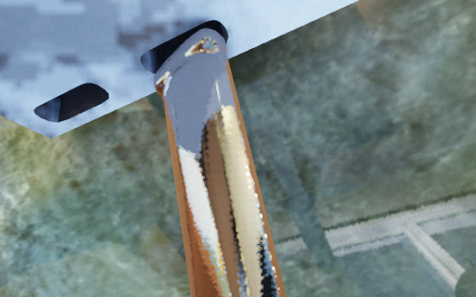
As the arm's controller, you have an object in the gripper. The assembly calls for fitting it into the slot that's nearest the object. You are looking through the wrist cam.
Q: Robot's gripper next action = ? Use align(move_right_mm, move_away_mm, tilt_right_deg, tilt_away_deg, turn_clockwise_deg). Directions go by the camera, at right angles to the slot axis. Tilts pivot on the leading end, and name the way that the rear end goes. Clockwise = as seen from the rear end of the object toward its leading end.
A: align(-0.2, 0.2, 0, 1, 22)
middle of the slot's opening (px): [184, 49]
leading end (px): [186, 54]
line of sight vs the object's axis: 43.9°
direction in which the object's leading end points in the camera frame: [-0.15, -0.83, 0.54]
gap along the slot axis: 1.9 mm
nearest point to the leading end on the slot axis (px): [185, 55]
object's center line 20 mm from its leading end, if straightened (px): [198, 124]
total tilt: 0.9°
